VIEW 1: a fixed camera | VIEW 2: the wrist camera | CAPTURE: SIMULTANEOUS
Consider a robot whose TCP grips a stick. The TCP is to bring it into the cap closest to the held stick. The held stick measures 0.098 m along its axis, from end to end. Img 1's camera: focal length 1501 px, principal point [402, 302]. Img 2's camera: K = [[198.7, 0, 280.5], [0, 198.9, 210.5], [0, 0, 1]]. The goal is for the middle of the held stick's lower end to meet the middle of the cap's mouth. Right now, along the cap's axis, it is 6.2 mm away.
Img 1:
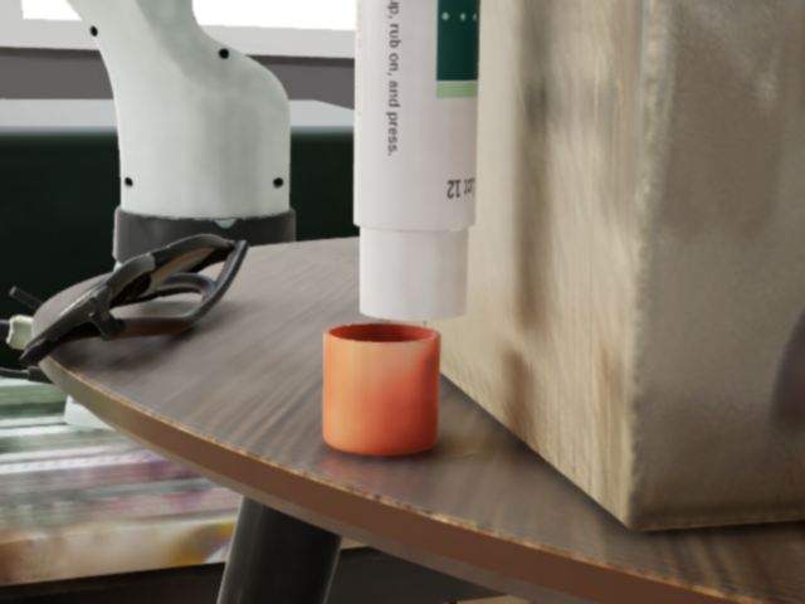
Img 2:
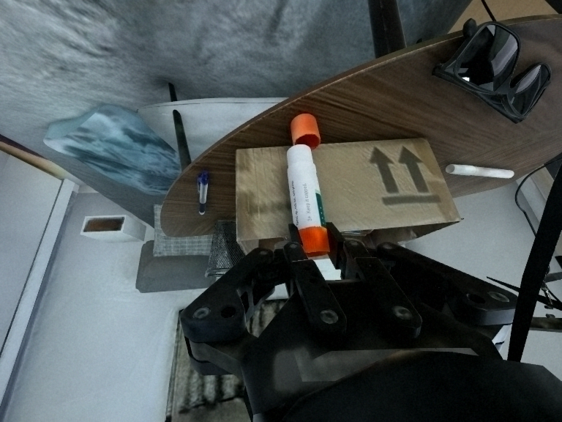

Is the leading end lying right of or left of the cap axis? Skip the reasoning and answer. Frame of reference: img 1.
right
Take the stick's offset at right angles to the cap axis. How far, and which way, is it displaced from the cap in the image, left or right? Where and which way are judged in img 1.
7 mm right
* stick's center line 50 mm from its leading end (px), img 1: [416, 80]
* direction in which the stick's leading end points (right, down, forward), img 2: [-0.09, -0.92, 0.38]
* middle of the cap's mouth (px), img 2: [306, 143]
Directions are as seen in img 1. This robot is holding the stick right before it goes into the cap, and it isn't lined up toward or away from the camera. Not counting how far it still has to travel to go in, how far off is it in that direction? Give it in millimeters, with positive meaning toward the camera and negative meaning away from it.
+7 mm
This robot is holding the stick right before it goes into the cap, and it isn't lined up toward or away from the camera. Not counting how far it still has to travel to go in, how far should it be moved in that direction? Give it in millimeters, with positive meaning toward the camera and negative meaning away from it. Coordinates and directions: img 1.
-7 mm
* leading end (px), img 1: [413, 311]
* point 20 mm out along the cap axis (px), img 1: [383, 244]
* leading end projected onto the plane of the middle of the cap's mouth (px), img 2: [297, 147]
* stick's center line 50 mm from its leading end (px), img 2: [305, 199]
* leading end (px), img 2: [298, 152]
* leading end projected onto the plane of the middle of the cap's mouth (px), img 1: [412, 338]
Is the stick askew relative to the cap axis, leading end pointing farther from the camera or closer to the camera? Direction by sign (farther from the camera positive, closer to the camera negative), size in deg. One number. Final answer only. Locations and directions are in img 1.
1.1
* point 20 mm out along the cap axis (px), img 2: [310, 160]
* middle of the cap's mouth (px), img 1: [382, 332]
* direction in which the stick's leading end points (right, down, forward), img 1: [-0.01, 0.98, 0.17]
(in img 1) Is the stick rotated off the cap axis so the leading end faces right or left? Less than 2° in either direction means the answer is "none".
none
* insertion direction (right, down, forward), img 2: [-0.11, -0.92, 0.37]
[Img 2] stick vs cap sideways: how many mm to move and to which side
9 mm, right
